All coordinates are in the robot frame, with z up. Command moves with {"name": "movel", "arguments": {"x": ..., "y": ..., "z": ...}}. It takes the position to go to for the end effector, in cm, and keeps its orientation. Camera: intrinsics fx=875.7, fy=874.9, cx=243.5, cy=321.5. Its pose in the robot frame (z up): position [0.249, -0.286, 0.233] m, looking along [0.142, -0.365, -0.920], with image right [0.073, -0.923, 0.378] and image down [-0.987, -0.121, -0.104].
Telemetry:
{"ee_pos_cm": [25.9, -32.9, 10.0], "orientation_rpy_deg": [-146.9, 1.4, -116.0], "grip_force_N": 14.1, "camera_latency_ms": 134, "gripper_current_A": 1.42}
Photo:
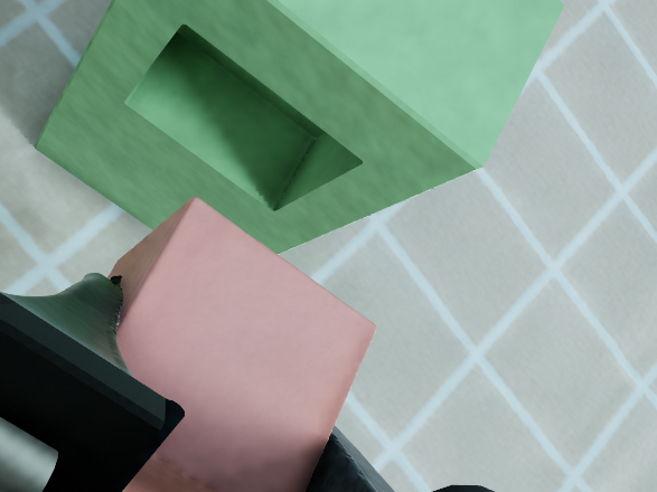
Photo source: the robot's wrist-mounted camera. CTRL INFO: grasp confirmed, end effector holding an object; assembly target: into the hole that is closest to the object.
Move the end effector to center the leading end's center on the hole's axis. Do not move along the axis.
{"name": "movel", "arguments": {"x": 26.5, "y": -31.7, "z": 9.3}}
